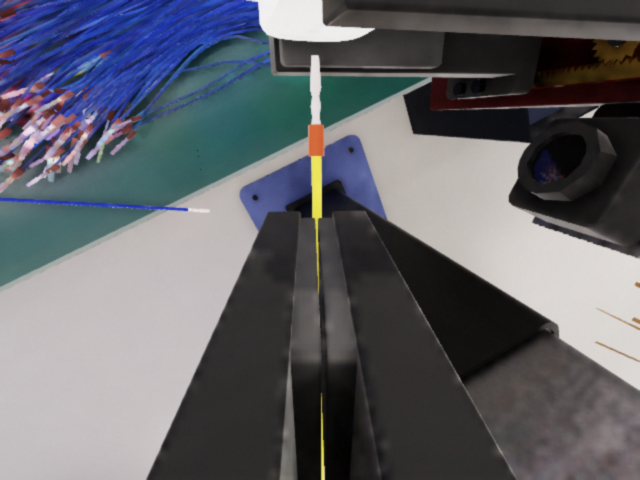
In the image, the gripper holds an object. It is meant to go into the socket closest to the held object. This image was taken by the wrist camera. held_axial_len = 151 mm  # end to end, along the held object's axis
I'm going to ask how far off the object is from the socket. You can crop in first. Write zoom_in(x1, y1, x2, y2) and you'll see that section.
zoom_in(180, 0, 400, 220)
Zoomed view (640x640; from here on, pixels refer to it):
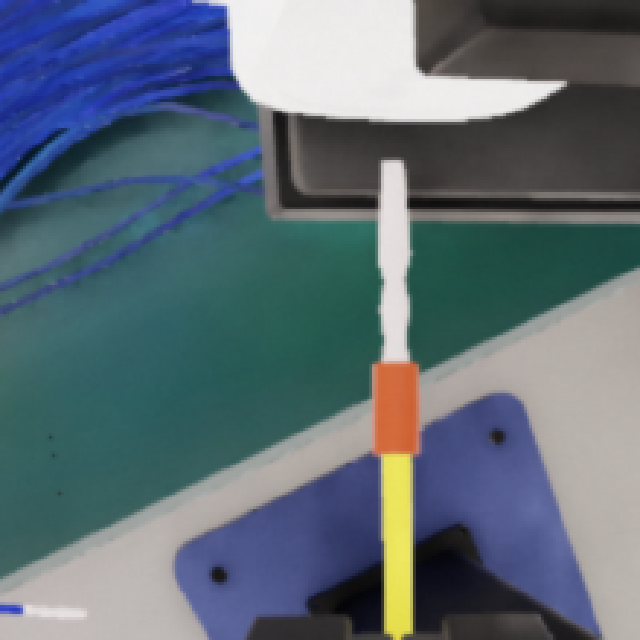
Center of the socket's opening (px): x=392, y=97
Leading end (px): x=393, y=164
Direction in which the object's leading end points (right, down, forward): [-0.01, -0.98, -0.22]
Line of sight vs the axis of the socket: 78°
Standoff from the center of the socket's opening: 3 mm
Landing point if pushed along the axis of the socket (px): x=392, y=100
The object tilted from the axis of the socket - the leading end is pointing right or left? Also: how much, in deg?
0°
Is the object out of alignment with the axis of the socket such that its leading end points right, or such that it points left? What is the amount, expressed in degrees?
0°
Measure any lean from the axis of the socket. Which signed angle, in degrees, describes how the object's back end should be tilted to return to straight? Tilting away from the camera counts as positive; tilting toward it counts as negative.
+9°
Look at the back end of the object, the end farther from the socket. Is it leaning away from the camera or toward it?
Toward it
